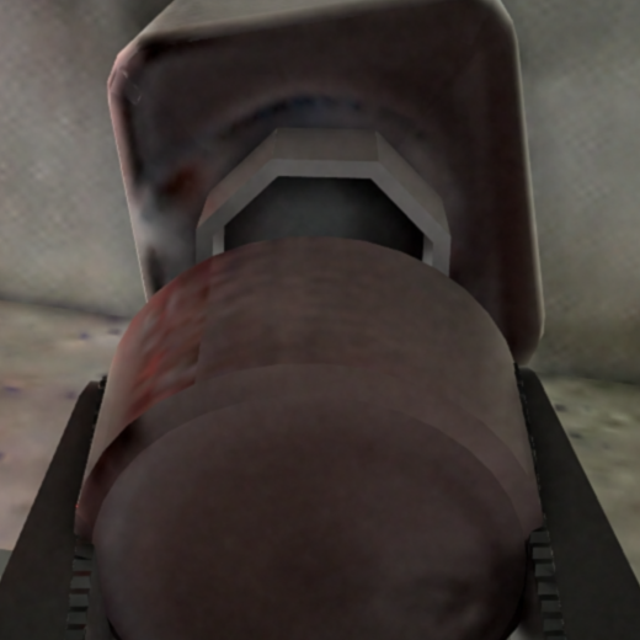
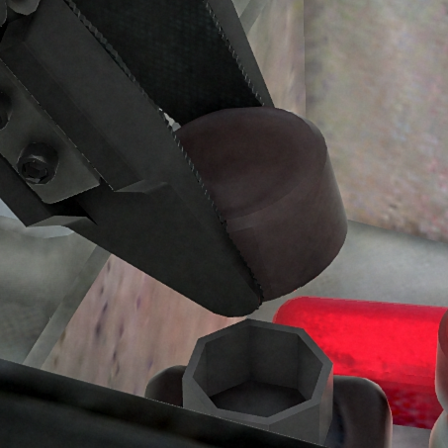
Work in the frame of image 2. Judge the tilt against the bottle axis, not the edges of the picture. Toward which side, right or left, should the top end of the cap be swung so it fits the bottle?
right
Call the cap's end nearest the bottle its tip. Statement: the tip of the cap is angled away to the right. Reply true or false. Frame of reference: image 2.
true
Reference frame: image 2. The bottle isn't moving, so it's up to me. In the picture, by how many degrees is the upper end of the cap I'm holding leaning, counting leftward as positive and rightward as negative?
13°
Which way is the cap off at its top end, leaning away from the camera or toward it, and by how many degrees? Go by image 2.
Away from the camera, 2°
